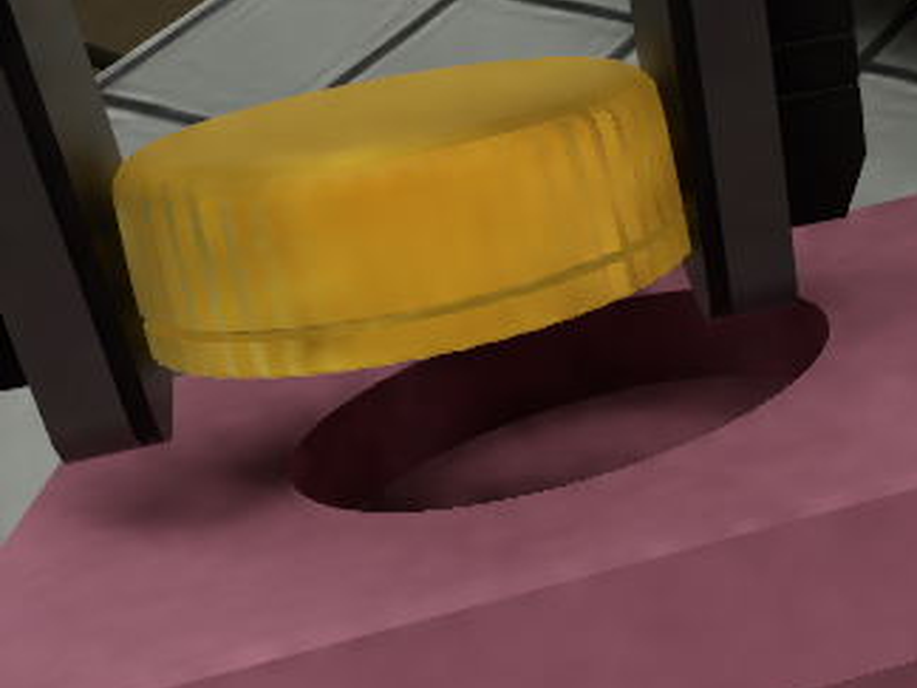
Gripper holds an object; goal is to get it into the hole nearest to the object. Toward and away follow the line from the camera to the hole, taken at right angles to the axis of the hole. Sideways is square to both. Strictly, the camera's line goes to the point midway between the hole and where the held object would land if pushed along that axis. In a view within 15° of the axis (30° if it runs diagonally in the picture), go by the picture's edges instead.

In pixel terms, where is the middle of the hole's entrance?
[564, 387]
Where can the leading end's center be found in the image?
[431, 288]
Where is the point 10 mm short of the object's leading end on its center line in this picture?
[400, 159]
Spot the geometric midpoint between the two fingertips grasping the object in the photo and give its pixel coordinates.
[422, 261]
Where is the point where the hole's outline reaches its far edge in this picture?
[537, 318]
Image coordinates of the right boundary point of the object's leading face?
[692, 233]
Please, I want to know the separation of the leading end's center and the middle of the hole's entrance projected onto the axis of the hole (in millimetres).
10.9 mm
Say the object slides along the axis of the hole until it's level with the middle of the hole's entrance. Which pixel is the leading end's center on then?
[473, 419]
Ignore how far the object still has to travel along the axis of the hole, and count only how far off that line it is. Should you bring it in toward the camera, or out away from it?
Out away from it
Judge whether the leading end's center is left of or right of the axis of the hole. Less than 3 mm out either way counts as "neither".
left
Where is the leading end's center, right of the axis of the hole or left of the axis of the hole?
left
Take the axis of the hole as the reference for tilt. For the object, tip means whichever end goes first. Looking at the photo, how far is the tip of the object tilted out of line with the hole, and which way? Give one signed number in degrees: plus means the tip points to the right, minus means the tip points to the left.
-4°
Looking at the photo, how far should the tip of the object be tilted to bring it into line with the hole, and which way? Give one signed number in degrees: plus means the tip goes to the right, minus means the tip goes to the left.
4°
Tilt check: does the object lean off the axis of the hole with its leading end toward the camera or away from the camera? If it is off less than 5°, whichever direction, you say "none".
none
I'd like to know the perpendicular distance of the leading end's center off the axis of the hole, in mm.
7.3 mm
